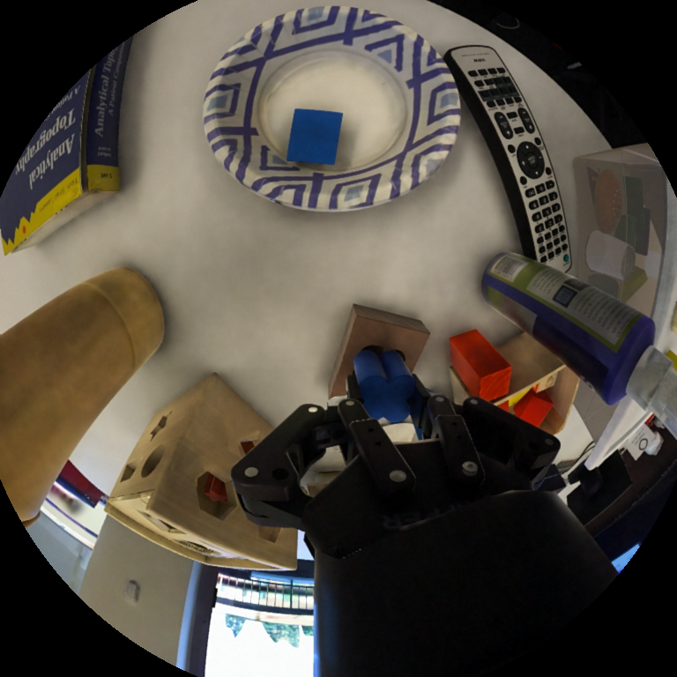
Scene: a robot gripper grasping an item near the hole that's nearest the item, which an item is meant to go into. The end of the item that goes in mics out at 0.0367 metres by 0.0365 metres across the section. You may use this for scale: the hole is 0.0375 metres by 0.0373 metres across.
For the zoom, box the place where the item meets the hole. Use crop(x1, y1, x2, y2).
crop(310, 320, 430, 440)
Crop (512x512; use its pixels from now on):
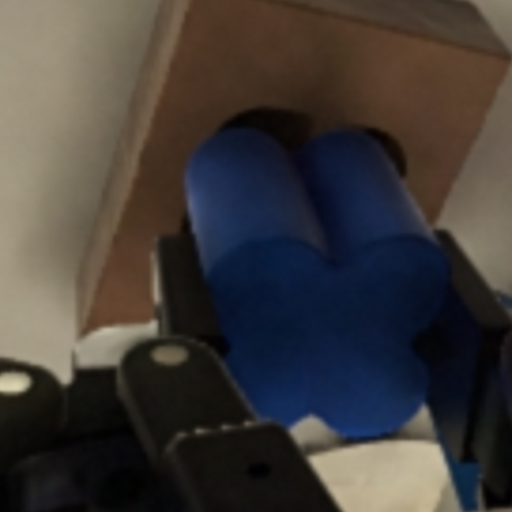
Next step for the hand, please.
Swing the item's back end 9° away from the camera, pivoting on its leading end. Twist it 13° clockwise, as seen from its back end. Shift the item 0.2 cm right. Then push it straight in.
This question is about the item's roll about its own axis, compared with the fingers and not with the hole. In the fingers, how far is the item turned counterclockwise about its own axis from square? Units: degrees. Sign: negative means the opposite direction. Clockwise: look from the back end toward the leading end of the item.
-1
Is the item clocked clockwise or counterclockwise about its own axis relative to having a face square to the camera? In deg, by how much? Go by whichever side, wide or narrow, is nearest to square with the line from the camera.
Clockwise, 21°
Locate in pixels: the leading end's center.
(284, 221)
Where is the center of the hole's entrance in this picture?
(292, 205)
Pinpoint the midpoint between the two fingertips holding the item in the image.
(299, 280)
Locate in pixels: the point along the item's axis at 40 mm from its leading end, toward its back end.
(325, 349)
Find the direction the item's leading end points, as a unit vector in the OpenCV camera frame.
[-0.02, -0.35, 0.94]
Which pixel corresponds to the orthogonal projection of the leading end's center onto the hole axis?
(296, 219)
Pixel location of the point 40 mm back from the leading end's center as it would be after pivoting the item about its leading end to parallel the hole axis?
(328, 379)
